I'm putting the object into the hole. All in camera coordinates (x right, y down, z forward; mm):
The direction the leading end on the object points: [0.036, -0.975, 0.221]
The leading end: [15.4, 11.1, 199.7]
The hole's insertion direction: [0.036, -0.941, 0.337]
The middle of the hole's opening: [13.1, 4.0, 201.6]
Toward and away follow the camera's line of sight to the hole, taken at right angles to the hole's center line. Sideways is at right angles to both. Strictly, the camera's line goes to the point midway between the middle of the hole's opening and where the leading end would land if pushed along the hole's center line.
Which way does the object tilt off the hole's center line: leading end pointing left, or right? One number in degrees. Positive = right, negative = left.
0

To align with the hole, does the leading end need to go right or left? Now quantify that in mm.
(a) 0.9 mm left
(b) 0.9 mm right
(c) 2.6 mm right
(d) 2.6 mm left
d

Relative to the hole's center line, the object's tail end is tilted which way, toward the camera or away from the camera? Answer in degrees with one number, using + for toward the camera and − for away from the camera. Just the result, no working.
-7

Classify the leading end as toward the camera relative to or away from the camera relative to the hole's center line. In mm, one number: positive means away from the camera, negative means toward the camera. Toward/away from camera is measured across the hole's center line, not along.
+0.8
